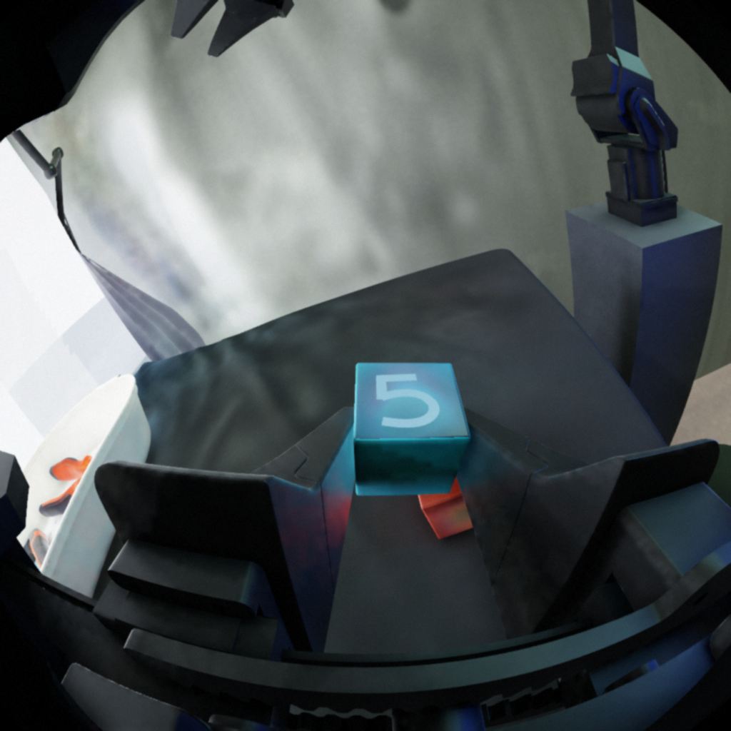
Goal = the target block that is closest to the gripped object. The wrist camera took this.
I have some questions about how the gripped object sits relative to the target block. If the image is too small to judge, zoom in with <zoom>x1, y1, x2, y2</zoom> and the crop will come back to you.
<zoom>290, 370, 580, 660</zoom>
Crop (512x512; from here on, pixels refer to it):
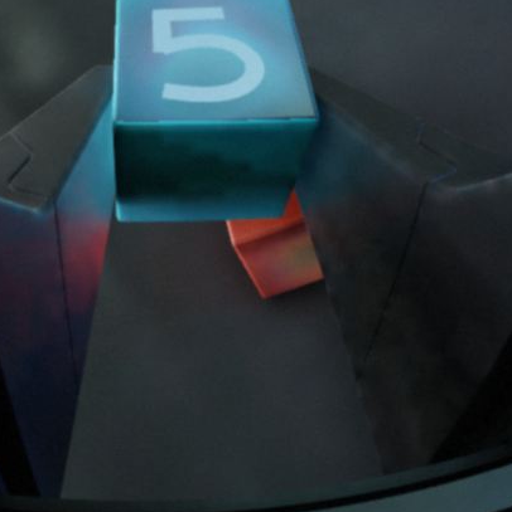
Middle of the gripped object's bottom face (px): [196, 154]
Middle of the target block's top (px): [285, 161]
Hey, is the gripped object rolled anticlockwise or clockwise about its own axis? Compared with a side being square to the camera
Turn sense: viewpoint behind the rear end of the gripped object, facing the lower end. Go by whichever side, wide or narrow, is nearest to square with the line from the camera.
Anticlockwise
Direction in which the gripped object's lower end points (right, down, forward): [0.00, 0.76, 0.65]
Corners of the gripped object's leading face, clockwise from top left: [120, 96], [262, 94], [283, 219], [117, 223]
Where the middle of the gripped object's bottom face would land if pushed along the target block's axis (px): [214, 188]
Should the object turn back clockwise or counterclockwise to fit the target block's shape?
counterclockwise
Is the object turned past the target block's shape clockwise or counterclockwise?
clockwise
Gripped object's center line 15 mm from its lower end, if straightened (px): [171, 106]
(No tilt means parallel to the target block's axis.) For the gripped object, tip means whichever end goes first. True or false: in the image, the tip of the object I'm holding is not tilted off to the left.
False
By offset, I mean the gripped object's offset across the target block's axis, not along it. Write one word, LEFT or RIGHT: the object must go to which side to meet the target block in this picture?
RIGHT
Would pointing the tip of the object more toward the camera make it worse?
No
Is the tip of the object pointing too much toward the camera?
No
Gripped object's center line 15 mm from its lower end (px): [202, 106]
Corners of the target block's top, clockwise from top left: [202, 133], [329, 86], [379, 191], [231, 246]
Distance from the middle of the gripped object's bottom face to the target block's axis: 16 mm
